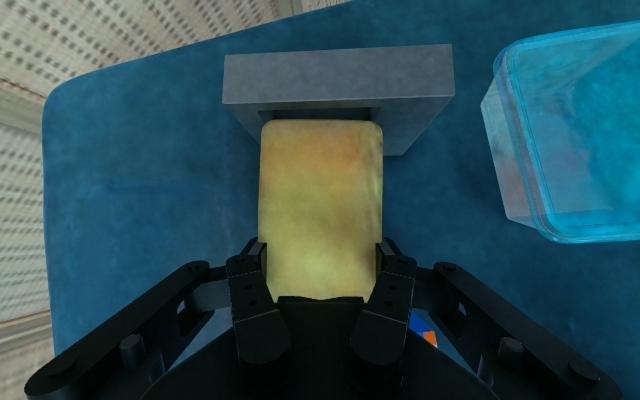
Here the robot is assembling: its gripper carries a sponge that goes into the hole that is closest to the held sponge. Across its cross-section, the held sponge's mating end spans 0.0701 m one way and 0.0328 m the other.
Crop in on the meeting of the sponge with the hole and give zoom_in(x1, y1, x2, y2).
zoom_in(140, 40, 490, 390)
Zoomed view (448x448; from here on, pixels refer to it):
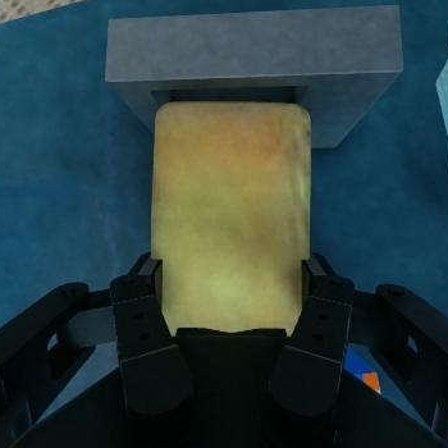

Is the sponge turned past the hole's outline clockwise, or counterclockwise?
clockwise

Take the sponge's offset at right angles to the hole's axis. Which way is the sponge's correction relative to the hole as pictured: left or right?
Left

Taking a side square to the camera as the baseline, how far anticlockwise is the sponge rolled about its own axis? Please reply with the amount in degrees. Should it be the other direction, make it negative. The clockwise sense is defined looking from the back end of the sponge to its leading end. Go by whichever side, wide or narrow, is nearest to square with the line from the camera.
0

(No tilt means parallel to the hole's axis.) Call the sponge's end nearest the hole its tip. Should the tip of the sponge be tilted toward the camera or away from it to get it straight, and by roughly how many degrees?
Away from the camera, 4°

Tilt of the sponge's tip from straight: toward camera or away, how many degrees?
Toward, 4°

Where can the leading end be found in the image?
(231, 113)

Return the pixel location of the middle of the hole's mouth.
(229, 105)

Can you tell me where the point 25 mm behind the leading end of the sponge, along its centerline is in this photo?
(231, 163)

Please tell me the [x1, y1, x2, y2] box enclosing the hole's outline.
[147, 85, 308, 121]

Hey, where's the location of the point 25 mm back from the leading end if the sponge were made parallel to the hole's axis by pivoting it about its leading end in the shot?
(231, 162)
